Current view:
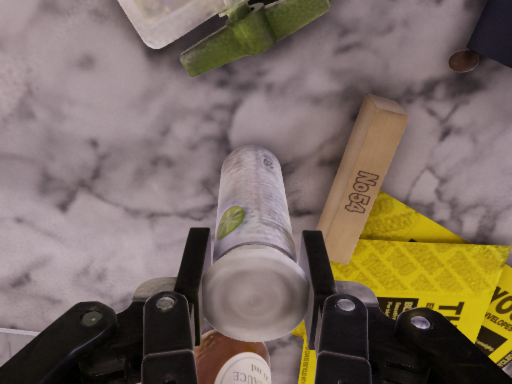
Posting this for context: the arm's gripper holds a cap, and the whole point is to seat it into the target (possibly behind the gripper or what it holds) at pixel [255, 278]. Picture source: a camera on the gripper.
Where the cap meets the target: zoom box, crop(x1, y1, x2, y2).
crop(200, 190, 370, 360)
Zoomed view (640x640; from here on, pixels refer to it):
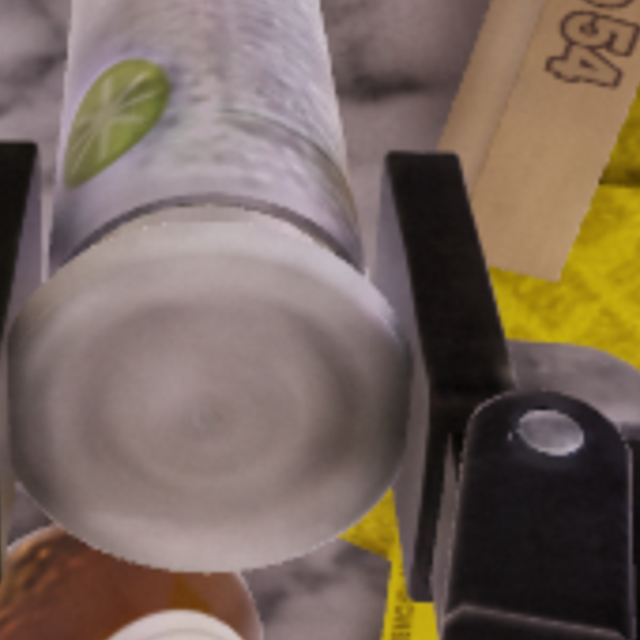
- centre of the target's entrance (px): (208, 331)
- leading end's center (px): (206, 337)
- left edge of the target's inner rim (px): (51, 337)
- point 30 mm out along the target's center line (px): (217, 586)
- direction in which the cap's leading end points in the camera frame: [0.00, -0.45, 0.89]
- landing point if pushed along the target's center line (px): (205, 317)

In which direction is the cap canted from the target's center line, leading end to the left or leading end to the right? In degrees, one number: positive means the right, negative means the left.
+1

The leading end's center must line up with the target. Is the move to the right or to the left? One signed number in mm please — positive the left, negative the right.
-0.2

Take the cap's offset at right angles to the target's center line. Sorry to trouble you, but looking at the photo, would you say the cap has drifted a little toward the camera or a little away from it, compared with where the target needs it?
toward
